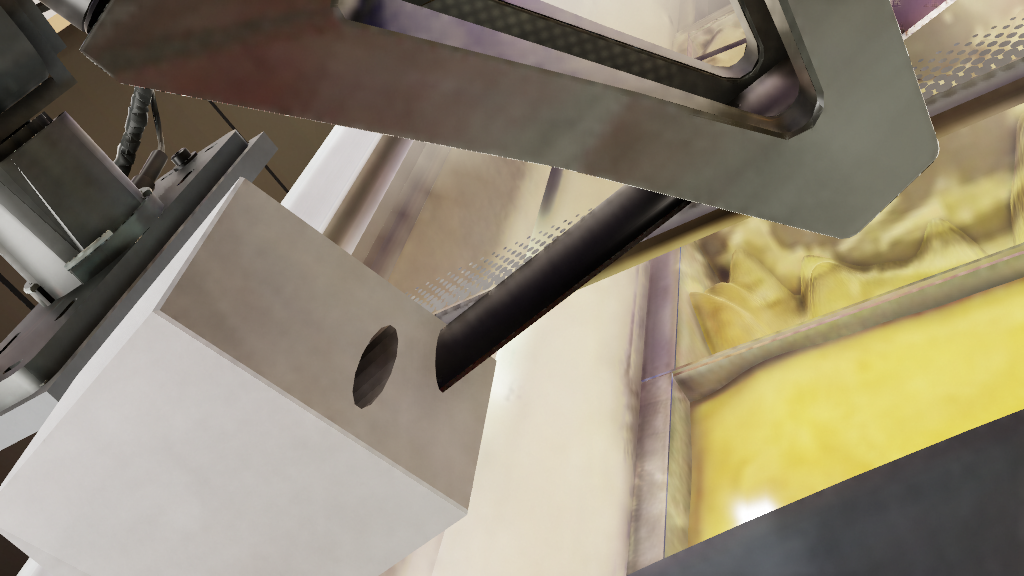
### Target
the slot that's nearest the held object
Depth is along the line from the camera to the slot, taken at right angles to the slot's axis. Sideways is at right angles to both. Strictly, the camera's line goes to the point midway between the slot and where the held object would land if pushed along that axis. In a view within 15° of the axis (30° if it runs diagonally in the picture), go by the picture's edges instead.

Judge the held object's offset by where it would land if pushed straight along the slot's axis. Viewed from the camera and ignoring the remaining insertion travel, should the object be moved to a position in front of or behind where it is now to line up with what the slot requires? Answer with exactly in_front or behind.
behind

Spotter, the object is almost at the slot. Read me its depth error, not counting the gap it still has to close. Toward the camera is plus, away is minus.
+8.3 mm

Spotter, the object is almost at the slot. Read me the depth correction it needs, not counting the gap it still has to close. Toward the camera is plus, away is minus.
-8.3 mm

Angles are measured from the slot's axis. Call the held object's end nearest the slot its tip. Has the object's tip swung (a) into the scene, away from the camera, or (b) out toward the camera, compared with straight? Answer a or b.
b

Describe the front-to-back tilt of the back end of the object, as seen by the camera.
Leaning away from the camera

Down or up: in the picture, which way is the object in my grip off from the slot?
down
